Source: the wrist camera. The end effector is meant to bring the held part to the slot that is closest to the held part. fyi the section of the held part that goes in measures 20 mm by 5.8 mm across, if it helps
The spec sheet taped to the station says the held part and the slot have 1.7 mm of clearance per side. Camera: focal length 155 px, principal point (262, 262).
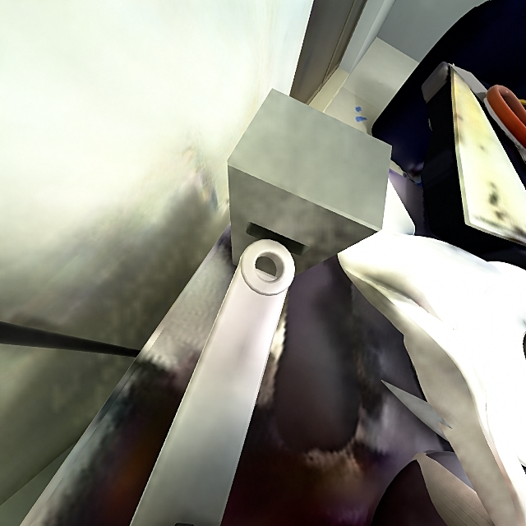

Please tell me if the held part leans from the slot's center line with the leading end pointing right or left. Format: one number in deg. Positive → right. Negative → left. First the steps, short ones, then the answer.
Leading end at (275, 243)
50 mm back along its center line: (220, 398)
If it were straight, that would be at (217, 397)
The difference has a component of 3.2 px right
At about 3.64 px/mm, that's 3.2 / 3.64 = 0.9 mm
Its rear end leans asin(0.9 / 50) = 1° that way, so its leading end points left
Final answer: -1
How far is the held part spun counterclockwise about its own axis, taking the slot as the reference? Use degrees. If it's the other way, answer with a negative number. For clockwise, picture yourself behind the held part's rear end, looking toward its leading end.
-9
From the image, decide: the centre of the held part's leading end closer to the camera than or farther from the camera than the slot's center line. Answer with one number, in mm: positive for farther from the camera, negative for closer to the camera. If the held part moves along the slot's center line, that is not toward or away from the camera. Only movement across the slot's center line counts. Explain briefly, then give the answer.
Leading end at (275, 243), slot at (276, 239)
Gap along the axis ≈ 0.5 mm
Pushed straight in, it lands at (275, 242)
Its miss has a component of 2.8 px farther from the camera
Scale that way ≈ 1.26 px/mm
Offset = 2.8 / 1.26 = 2.2 mm
Final answer: +2.2
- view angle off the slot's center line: 62 degrees
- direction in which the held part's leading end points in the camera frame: [0.33, -0.89, 0.32]
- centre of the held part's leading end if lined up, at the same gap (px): (275, 241)
